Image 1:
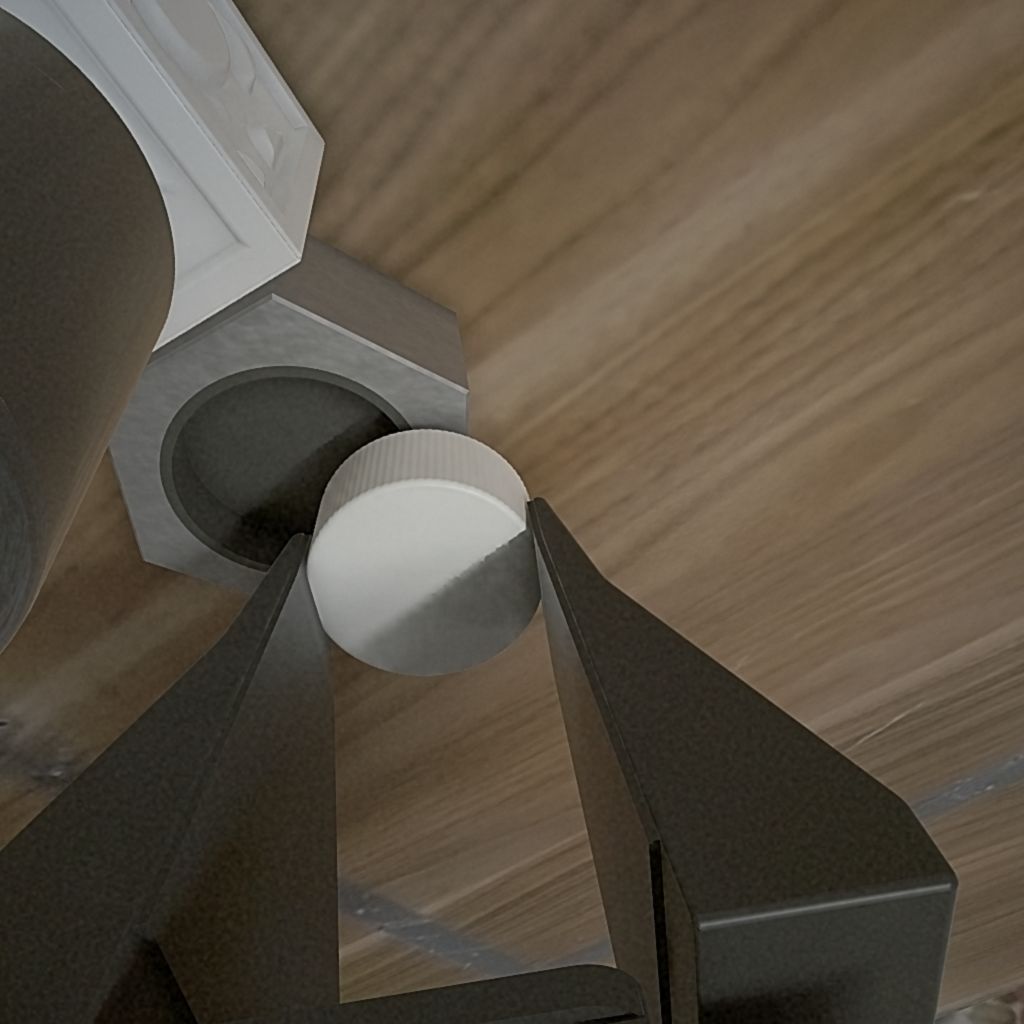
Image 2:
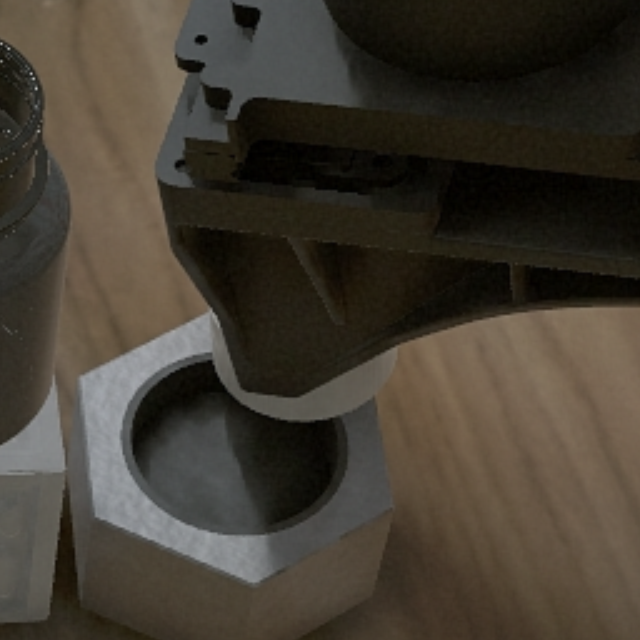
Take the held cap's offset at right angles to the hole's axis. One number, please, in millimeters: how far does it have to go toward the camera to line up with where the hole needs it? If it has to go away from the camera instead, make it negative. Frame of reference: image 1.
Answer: +2.8 mm
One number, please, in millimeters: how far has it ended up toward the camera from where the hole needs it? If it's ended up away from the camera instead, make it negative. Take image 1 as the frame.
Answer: -2.8 mm
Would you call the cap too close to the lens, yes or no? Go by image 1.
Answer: No
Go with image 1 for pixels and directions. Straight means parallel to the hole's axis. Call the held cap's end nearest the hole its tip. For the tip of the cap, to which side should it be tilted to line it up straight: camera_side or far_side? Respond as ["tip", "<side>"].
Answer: ["tip", "camera_side"]
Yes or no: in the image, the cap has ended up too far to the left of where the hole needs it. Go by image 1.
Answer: No
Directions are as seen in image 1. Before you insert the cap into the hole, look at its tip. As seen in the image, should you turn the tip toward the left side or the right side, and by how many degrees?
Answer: The left side, 4 degrees
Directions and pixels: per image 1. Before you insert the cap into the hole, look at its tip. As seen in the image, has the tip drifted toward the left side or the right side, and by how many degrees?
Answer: The right side, 4 degrees
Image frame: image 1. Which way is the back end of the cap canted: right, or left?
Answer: It's canted left.
